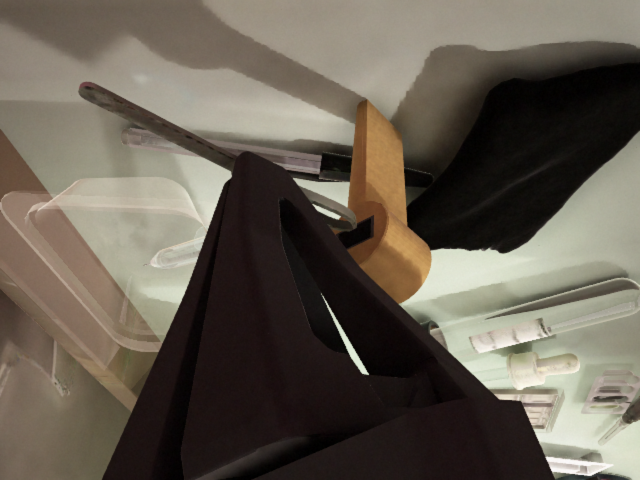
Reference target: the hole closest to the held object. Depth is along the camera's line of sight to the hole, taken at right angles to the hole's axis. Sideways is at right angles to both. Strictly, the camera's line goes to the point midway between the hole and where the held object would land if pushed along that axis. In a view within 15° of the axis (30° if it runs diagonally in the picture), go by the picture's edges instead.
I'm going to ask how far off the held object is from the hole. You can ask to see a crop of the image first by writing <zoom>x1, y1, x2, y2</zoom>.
<zoom>320, 150, 440, 270</zoom>
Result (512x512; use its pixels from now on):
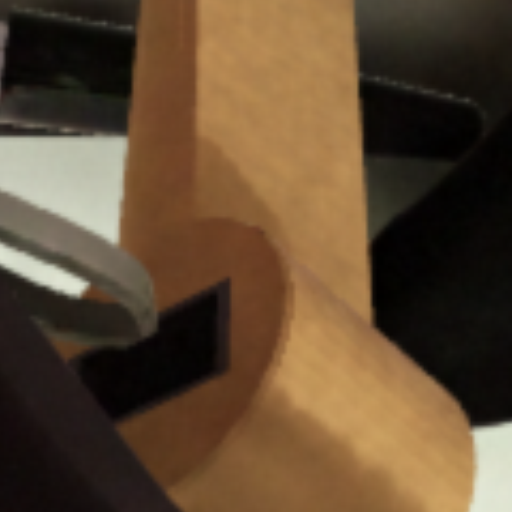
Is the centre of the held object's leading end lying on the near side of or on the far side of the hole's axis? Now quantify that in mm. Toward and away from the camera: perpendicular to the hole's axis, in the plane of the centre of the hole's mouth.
Near side, 2.5 mm
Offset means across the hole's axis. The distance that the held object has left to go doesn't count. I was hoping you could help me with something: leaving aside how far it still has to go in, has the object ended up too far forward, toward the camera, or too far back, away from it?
forward
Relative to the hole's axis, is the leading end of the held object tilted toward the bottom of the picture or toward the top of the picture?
Up
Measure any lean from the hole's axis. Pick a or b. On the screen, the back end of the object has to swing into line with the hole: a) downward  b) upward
b
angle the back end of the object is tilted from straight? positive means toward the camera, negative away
+10°
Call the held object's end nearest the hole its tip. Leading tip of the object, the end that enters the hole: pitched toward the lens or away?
Away
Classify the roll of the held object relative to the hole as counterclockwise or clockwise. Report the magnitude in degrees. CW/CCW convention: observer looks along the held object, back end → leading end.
Clockwise, 2°
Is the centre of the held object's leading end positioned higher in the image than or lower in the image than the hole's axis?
Higher
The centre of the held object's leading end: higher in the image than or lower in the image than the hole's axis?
Higher
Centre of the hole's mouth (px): (144, 365)
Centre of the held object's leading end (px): (139, 321)
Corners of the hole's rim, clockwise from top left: (79, 359), (217, 289), (215, 371), (73, 439)
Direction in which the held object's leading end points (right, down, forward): [0.69, 0.31, 0.66]
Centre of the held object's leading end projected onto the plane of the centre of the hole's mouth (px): (179, 354)
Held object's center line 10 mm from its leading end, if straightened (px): (43, 244)
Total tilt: 13°
